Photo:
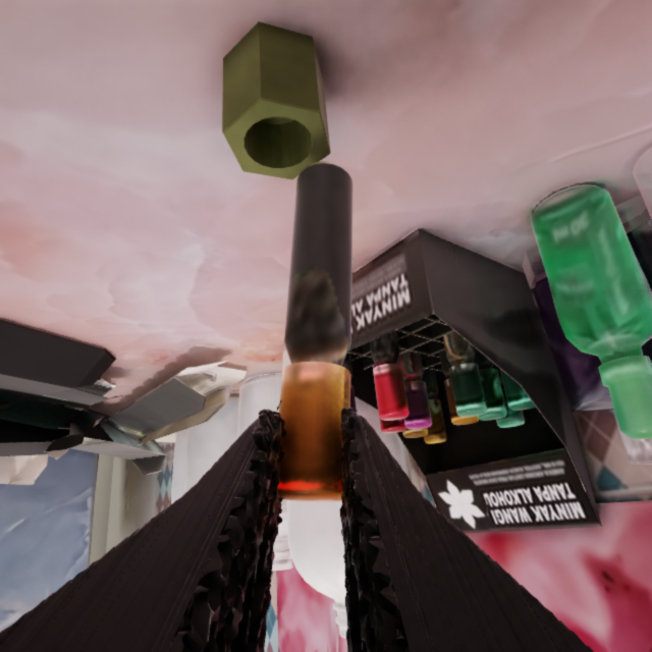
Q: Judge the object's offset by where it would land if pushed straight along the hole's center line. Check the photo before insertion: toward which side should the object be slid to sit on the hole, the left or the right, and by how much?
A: The left, 13 mm

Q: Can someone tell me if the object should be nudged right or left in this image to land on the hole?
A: It should be nudged left.

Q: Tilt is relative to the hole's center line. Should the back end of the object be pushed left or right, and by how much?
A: Right, 7°

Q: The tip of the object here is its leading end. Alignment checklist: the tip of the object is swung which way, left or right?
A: right

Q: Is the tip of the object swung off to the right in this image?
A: Yes.

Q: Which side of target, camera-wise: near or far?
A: Far.

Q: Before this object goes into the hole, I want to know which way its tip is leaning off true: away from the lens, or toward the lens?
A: Away from the lens

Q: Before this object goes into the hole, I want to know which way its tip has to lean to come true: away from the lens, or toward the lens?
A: Toward the lens

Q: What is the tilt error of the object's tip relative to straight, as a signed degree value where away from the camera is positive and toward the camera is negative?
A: +2°
